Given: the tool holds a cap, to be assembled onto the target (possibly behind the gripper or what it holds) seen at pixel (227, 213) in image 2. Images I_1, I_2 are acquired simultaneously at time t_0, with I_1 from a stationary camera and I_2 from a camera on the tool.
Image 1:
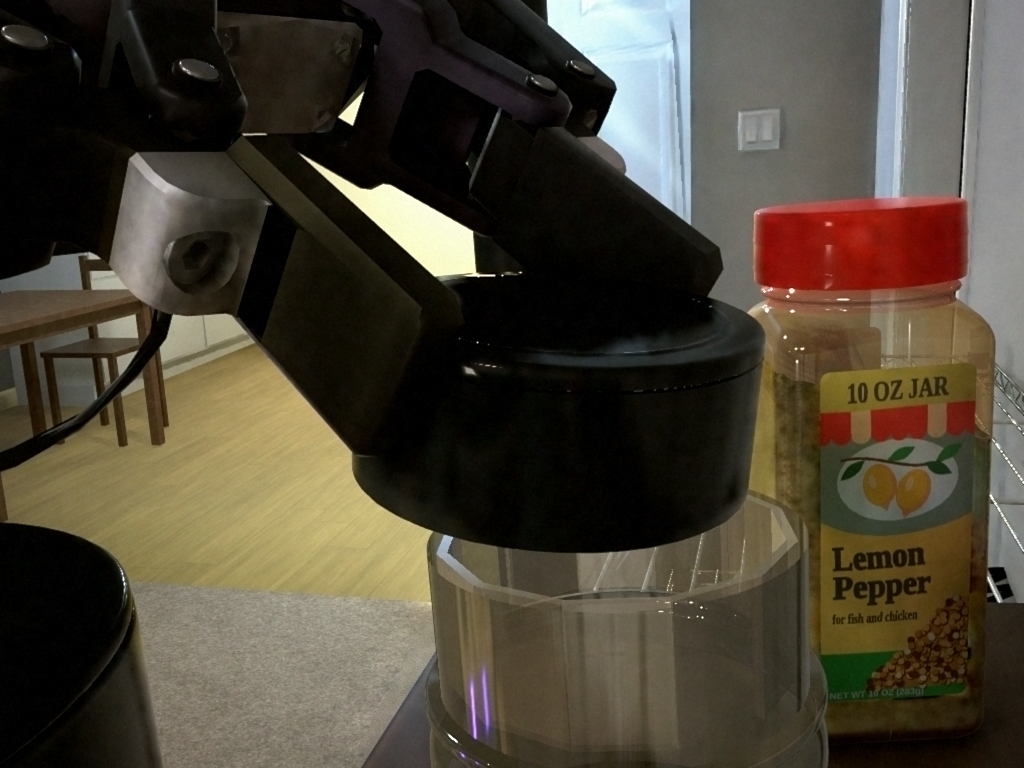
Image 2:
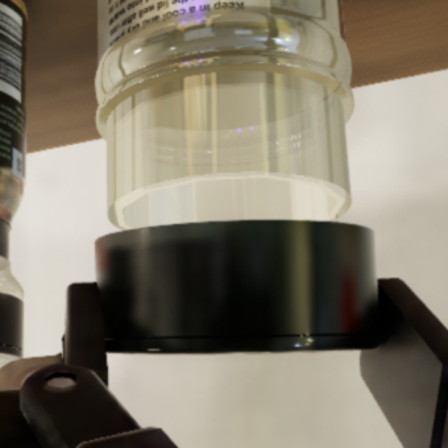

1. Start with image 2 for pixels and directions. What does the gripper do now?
Tilt the cap's tail end 8.6 degrees towards the camera, pivoting on its leading end. Shift the cap 10 mm away from the camera. Then push it straight on.
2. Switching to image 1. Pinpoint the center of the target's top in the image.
x=613, y=530
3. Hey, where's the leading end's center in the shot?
x=549, y=465
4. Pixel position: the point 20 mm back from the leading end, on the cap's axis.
x=558, y=325
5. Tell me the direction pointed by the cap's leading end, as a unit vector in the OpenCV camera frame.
[-0.05, 0.95, 0.30]
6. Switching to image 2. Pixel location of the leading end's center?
x=231, y=238
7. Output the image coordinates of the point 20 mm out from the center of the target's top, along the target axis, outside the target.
x=231, y=306
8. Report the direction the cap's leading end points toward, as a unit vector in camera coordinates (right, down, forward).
[-0.02, -1.00, 0.09]
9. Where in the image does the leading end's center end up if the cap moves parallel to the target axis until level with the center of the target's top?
x=229, y=199
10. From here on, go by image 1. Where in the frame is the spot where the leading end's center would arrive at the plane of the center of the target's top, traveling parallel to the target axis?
x=552, y=520
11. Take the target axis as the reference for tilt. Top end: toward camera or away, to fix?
away
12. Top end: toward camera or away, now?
toward
